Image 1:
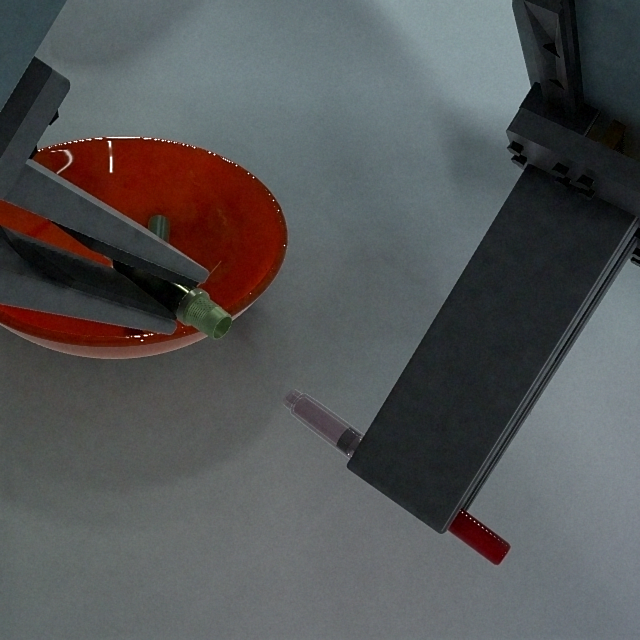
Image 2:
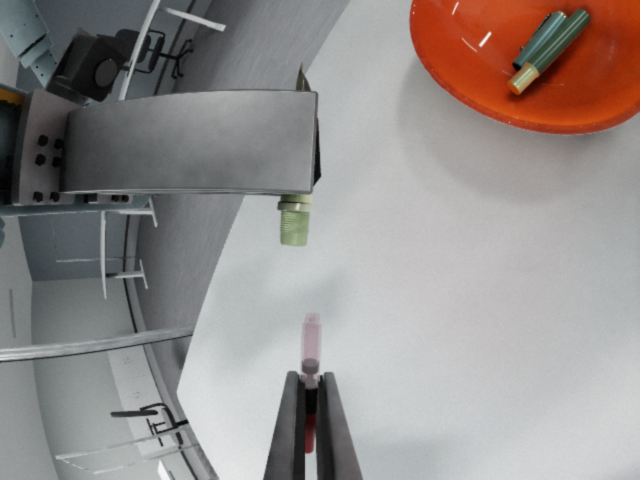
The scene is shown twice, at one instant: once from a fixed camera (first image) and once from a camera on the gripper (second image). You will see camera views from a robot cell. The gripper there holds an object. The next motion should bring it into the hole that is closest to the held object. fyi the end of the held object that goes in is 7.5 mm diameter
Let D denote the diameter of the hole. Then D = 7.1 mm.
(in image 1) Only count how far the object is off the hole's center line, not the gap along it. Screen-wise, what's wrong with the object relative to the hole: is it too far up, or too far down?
It's too far down on the screen.
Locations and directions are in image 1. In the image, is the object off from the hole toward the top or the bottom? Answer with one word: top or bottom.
bottom
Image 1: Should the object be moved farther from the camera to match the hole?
No
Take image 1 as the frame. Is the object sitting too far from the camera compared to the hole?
Yes
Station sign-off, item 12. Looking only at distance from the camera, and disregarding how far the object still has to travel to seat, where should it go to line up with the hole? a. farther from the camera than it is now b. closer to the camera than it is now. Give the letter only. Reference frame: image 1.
b
